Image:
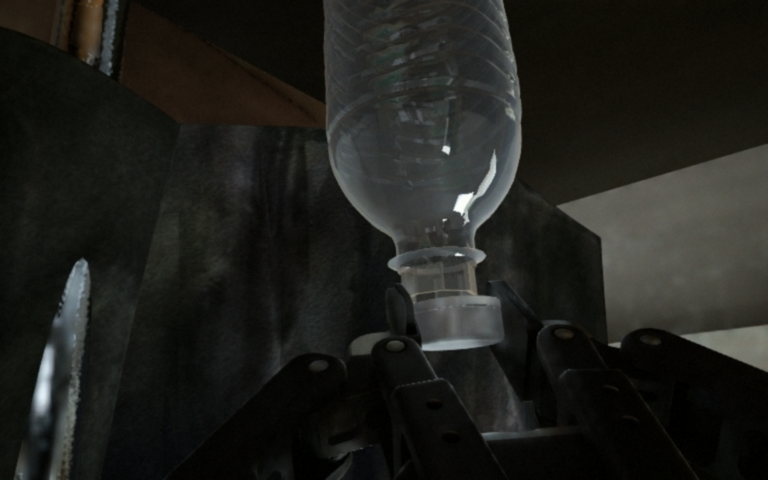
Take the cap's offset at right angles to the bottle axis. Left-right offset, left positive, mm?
-3.4 mm
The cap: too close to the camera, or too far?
Too close
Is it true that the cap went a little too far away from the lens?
No
